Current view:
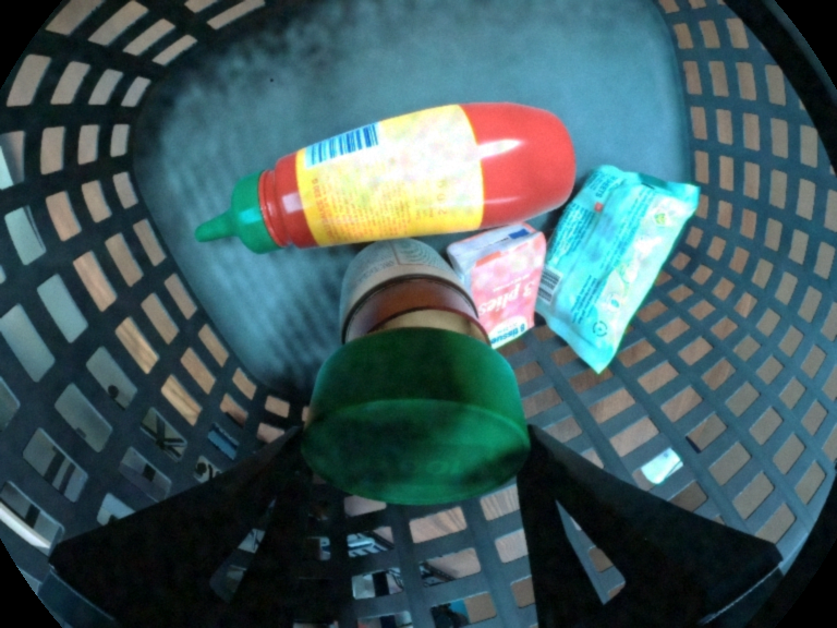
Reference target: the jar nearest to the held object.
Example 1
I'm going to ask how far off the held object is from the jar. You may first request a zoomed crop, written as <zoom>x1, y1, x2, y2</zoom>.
<zoom>140, 200, 530, 590</zoom>
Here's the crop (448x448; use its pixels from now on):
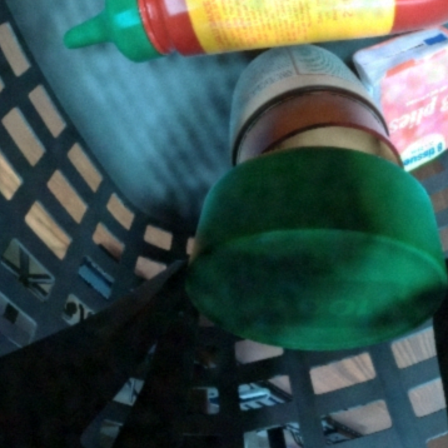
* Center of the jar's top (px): (325, 197)
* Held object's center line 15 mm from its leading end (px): (317, 278)
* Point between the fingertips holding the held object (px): (316, 281)
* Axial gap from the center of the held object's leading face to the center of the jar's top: 23 mm
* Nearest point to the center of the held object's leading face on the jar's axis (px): (341, 243)
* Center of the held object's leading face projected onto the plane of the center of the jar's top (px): (305, 187)

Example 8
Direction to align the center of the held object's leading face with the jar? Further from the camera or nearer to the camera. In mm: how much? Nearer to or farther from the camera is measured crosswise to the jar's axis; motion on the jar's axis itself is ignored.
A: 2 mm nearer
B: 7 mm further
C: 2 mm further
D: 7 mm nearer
B

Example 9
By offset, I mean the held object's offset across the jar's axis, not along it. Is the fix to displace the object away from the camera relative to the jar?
Yes

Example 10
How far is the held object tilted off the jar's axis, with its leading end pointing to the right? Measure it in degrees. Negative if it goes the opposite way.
13

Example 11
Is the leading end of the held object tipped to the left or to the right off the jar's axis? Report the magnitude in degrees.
13° right

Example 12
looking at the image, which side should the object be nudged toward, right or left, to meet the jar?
right

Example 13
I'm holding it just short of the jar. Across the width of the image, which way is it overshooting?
To the left.

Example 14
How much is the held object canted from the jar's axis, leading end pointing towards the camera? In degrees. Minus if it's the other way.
5
